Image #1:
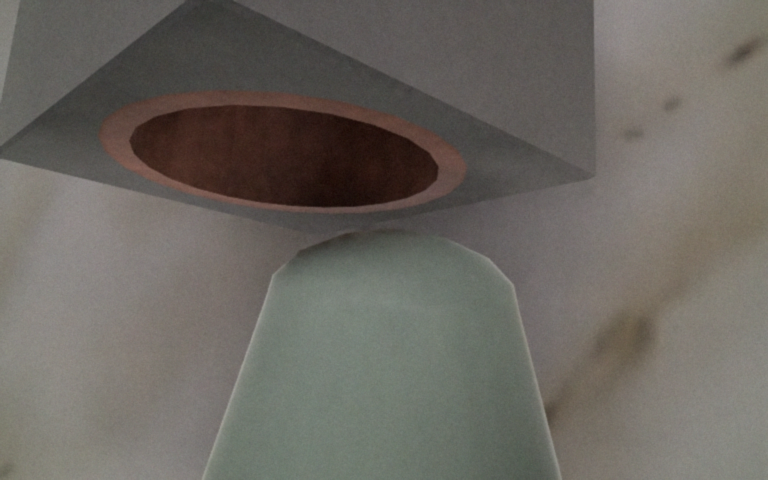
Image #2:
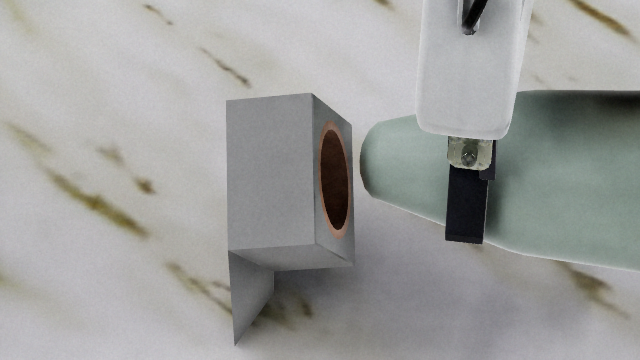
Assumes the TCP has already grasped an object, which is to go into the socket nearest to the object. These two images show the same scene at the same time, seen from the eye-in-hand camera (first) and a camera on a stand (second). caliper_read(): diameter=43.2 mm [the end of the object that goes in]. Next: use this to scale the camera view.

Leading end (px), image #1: [397, 229]
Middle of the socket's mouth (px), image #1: [288, 167]
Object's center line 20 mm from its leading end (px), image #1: [389, 368]
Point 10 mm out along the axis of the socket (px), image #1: [282, 233]
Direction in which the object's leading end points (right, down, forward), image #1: [0.06, -1.00, 0.04]
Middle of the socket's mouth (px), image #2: [334, 179]
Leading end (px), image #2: [360, 158]
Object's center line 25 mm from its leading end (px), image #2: [416, 162]
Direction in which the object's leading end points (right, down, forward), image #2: [-0.98, -0.08, 0.18]
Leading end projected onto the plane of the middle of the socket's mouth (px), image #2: [341, 160]
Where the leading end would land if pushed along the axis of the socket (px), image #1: [399, 173]
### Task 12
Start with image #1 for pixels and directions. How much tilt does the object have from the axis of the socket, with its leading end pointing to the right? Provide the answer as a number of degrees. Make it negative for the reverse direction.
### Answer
-1
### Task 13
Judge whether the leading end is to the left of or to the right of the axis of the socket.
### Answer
Right
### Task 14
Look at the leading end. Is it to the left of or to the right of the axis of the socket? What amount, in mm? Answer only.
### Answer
16.4 mm right
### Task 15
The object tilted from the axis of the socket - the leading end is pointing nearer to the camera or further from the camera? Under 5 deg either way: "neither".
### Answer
Nearer
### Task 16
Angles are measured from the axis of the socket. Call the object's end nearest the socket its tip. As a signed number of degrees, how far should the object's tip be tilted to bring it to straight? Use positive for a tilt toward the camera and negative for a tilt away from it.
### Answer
-10°
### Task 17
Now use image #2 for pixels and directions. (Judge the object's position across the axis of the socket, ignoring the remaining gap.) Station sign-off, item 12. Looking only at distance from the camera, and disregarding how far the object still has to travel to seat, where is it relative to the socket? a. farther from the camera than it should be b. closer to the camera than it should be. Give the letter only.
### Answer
a
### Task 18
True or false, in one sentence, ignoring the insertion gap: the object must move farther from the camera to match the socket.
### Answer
False, it must not move farther from the camera.
